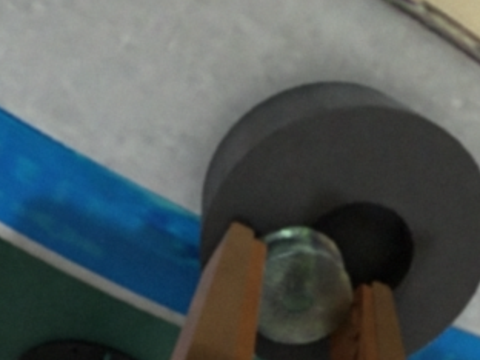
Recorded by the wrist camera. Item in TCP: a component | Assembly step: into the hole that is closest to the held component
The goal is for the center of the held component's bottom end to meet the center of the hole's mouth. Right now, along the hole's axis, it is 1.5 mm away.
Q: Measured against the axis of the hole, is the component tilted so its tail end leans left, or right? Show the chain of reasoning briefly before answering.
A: Leading end at (292, 271)
10 mm back along its center line: (296, 298)
If it were straight, that would be at (300, 297)
The difference has a component of 3.3 px left
At about 5.38 px/mm, that's 3.3 / 5.38 = 0.6 mm
Its tail end leans asin(0.6 / 10) = 3° that way, so its leading end points right
Answer: left
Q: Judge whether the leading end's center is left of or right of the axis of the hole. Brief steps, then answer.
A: Leading end at (292, 271), hole at (356, 257)
Gap along the axis ≈ 1.5 mm
Pushed straight in, it lands at (291, 268)
Its miss has a component of 64.1 px left
Scale that way ≈ 4.88 px/mm
Offset = 64.1 / 4.88 = 13.1 mm
Answer: left
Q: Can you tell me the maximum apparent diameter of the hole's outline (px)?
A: 122 px
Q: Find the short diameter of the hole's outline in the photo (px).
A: 103 px
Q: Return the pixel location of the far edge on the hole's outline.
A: (374, 303)
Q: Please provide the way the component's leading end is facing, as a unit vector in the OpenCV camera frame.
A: [-0.14, -0.21, 0.97]
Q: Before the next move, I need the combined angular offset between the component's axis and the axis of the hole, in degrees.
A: 4°
